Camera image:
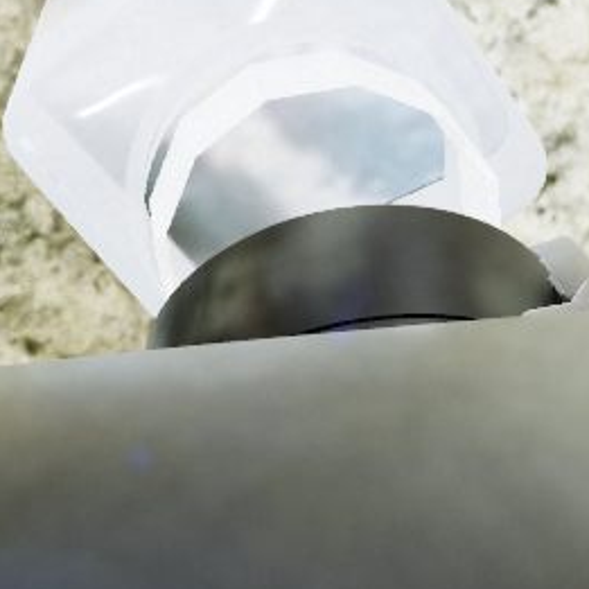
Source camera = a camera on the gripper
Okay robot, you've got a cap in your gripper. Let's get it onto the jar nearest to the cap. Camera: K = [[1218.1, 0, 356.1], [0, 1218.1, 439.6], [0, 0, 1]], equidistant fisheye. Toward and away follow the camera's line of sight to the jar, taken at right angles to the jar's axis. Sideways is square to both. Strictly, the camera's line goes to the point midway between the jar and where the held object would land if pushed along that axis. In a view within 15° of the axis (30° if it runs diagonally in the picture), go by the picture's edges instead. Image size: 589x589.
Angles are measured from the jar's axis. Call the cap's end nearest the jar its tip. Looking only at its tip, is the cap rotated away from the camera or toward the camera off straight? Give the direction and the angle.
Toward the camera, 23.4°

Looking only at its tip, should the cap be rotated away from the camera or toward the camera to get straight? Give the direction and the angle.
Away from the camera, 23.4°

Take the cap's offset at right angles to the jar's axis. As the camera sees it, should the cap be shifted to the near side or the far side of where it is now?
the near side

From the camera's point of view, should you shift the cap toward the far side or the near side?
The near side

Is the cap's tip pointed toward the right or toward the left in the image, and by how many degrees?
Toward the right, 10.5°

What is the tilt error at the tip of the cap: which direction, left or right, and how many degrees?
Right, 10.5°

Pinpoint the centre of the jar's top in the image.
(333,248)

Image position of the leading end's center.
(355,353)

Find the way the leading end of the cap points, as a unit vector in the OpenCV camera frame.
[-0.14, -0.82, 0.56]

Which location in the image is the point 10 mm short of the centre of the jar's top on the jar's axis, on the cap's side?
(346,276)

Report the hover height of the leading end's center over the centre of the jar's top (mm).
12.4 mm

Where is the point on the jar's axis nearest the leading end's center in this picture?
(349,283)

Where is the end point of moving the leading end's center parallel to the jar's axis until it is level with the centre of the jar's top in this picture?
(339,313)
